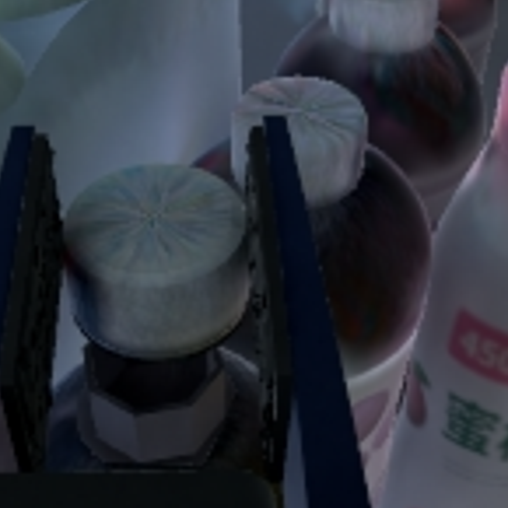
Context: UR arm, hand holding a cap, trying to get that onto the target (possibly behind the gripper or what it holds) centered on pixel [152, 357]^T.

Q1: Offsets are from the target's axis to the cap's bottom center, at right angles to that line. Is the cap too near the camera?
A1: No
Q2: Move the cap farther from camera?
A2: No
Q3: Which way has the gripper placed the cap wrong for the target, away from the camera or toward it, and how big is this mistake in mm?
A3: Away from the camera, 5 mm.
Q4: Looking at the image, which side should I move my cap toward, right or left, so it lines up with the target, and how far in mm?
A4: Left, 3 mm
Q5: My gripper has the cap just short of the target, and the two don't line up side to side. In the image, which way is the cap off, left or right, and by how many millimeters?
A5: Right, 3 mm
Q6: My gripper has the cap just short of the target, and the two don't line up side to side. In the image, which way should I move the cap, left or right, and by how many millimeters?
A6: Left, 3 mm
